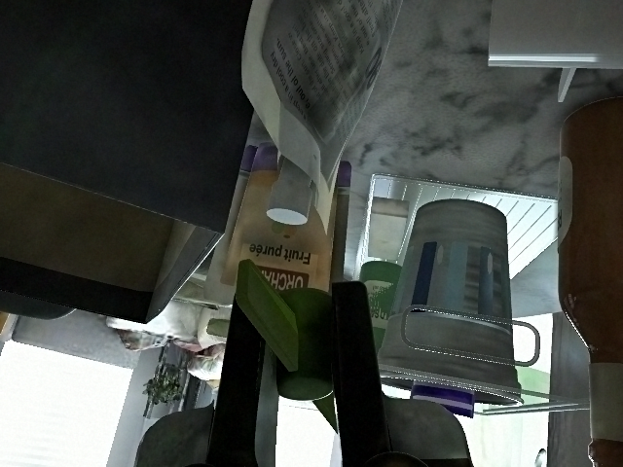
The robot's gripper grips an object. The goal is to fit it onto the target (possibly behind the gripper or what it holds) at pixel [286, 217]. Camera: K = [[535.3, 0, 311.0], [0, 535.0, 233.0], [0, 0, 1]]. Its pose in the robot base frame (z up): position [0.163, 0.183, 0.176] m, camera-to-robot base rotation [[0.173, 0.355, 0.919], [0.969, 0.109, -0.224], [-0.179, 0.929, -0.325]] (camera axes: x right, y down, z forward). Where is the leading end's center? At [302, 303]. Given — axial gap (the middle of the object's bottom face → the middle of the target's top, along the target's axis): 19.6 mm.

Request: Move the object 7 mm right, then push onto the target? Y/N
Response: No. That move goes the wrong way. Tilt the object's rear end 8.8° left and 22.4° farther from the camera, pivoting on its leading end. Shift the object 7 mm left. Then guide it straight on.
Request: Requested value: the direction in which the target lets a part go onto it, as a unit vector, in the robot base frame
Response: [0.00, 0.00, -1.00]
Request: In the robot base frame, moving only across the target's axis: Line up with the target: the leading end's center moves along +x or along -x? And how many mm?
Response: -x, 2 mm
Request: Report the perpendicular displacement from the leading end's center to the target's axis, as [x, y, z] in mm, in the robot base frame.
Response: [-2.0, -7.2, 0.0]
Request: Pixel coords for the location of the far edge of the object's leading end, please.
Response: [299, 323]
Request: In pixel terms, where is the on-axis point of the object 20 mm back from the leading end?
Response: [303, 387]
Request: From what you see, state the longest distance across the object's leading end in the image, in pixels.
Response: 76 px
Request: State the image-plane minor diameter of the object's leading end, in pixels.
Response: 42 px
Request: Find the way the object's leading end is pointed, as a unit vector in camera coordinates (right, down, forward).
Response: [-0.02, -0.76, 0.65]
